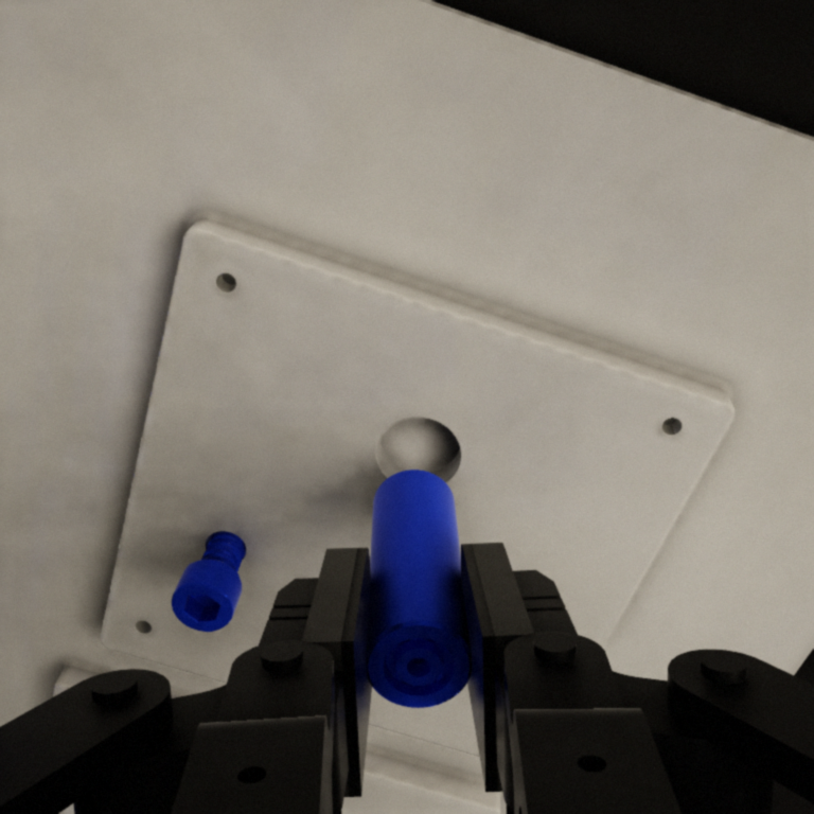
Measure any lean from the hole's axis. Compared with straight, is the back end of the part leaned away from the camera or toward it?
Toward the camera
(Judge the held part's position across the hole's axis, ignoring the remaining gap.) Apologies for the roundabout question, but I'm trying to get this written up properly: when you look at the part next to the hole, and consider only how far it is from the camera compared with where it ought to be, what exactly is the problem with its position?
It's too far from the camera
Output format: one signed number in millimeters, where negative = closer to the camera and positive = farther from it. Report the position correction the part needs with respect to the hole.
-5
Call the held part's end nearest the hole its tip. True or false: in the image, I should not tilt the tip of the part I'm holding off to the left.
True
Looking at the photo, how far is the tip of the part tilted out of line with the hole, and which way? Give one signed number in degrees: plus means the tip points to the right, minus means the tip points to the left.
-4°
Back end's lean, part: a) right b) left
a
